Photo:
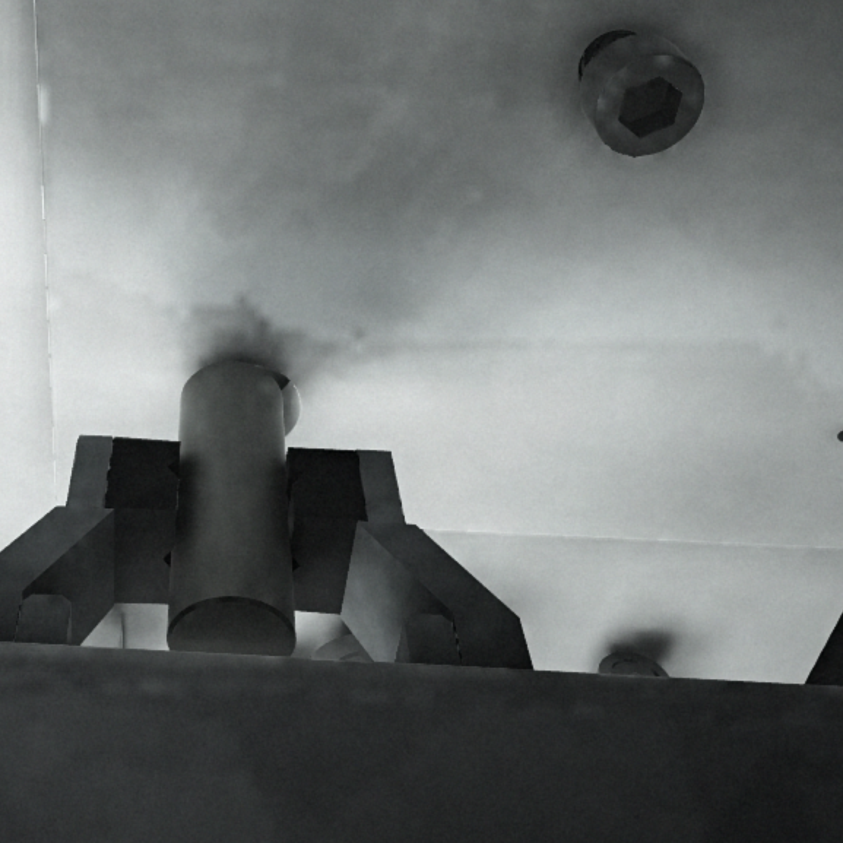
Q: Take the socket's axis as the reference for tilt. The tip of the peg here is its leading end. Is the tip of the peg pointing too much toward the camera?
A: Yes
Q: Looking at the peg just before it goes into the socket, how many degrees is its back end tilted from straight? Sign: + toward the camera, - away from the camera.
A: -2°
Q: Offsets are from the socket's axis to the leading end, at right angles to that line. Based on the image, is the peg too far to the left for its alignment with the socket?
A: Yes
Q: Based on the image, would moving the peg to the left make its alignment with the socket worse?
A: Yes
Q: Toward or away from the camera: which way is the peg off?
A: Toward the camera
